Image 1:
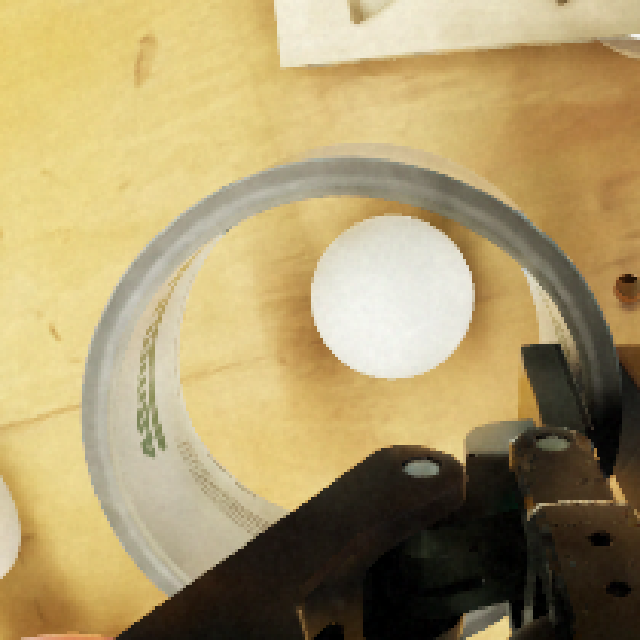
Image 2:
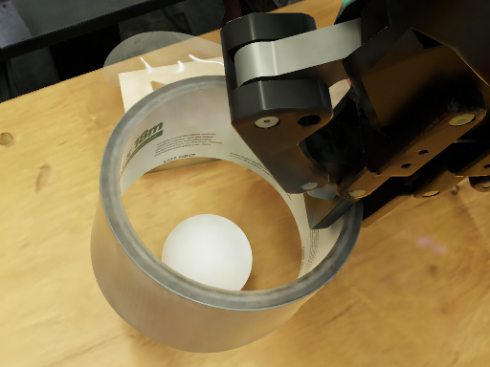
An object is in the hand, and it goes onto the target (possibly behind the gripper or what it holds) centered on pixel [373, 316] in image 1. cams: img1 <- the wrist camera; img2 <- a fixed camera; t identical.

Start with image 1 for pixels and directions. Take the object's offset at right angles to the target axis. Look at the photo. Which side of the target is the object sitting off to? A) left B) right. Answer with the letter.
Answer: A
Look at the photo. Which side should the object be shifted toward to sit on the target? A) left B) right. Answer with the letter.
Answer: B
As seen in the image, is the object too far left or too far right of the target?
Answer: Too far left
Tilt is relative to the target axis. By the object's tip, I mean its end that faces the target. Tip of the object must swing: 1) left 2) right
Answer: 2
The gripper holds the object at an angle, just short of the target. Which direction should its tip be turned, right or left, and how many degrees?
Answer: Right, 12 degrees
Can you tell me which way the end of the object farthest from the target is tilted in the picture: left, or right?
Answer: Right
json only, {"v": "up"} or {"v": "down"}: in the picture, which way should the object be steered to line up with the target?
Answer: {"v": "up"}
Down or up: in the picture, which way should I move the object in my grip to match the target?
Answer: up
